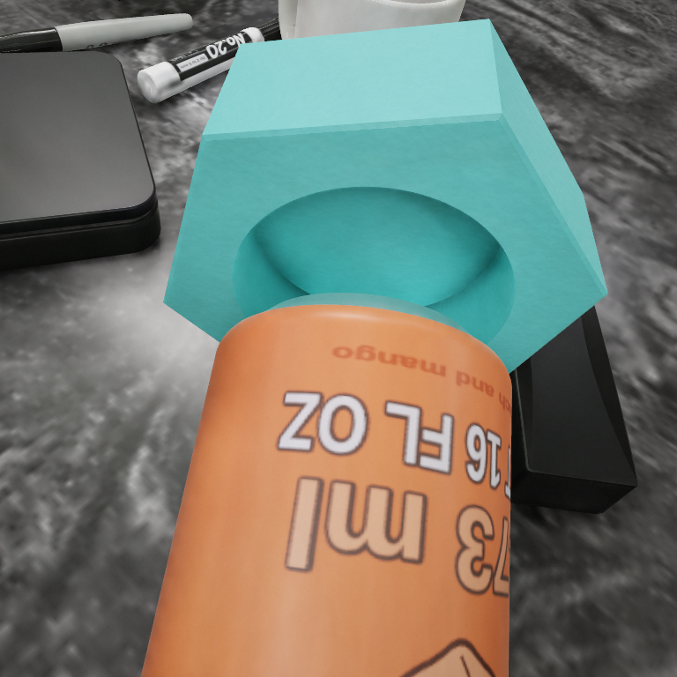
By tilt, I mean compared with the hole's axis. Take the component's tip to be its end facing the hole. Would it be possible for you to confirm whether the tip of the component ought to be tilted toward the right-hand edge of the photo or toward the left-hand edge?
It ought to be tilted toward the left-hand edge.
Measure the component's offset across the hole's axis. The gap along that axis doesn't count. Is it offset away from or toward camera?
Away
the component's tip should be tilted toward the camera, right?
no
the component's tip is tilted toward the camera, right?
yes
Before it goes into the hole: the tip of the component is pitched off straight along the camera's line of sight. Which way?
Toward the lens
